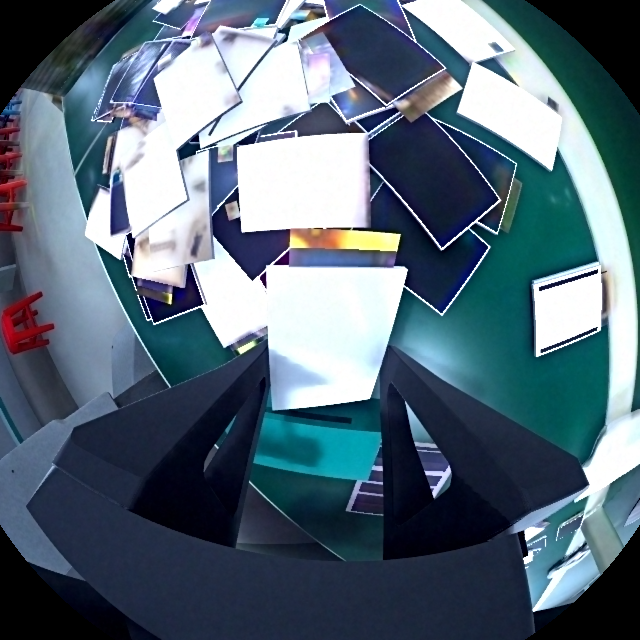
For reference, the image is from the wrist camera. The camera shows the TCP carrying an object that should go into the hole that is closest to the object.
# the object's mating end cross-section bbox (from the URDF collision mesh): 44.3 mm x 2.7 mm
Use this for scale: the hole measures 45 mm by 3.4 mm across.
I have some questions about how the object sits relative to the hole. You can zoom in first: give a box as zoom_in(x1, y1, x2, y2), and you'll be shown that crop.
zoom_in(180, 120, 510, 450)
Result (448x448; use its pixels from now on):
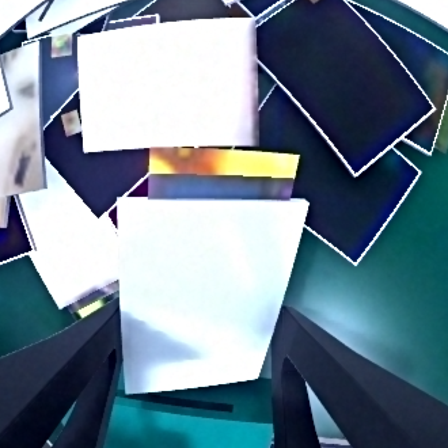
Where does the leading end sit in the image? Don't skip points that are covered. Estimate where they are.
x=193, y=384
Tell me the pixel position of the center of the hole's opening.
x=168, y=400
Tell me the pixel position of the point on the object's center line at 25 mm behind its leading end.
x=202, y=329
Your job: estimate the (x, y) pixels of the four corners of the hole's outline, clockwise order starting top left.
x=109, y=387, x=233, y=404, x=232, y=412, x=106, y=394
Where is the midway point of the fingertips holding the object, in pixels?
x=201, y=320
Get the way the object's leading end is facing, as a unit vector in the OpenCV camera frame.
[-0.09, 0.83, 0.55]
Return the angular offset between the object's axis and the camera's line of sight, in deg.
38
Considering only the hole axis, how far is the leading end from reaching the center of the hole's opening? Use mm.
11 mm
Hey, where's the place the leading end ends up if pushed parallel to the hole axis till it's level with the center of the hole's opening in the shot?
x=193, y=403
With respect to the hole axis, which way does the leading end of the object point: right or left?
left
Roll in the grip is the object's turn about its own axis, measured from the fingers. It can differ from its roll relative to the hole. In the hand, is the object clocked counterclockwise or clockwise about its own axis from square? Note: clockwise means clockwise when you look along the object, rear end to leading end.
counterclockwise
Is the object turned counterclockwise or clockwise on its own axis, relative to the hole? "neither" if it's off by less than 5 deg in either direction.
counterclockwise
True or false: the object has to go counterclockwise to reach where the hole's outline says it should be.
False.
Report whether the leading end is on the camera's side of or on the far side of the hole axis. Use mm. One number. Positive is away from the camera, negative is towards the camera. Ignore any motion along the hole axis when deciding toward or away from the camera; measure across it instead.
-2
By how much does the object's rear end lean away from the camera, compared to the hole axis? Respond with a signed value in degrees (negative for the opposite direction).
-1
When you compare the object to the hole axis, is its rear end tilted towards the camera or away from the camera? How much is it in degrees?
1 deg towards
